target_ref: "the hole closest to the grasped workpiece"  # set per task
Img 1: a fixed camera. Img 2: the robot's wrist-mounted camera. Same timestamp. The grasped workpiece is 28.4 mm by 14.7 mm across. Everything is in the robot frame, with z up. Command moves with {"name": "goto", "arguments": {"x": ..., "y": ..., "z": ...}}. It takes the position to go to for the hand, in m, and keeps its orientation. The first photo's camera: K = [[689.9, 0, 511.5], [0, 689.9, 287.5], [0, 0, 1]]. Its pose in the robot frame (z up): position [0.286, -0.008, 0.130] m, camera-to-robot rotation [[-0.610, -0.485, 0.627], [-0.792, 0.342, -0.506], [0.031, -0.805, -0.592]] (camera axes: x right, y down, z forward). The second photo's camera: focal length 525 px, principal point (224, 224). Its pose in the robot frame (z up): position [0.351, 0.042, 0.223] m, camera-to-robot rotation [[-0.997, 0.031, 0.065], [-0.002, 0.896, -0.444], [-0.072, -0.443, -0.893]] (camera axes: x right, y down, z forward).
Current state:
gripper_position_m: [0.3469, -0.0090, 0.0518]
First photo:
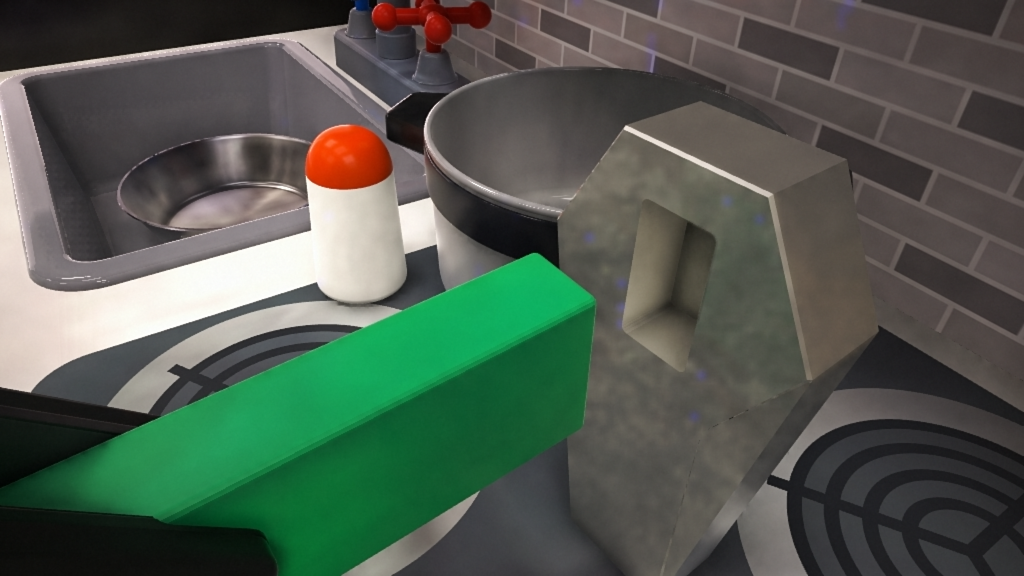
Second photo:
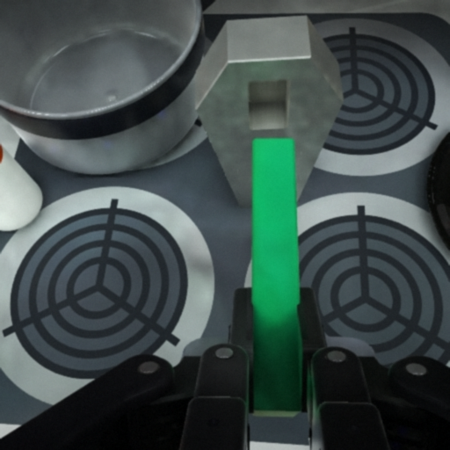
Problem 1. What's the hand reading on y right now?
-0.0090
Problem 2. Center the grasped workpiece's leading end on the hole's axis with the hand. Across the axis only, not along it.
{"name": "goto", "arguments": {"x": 0.3469, "y": -0.0090, "z": 0.0520}}
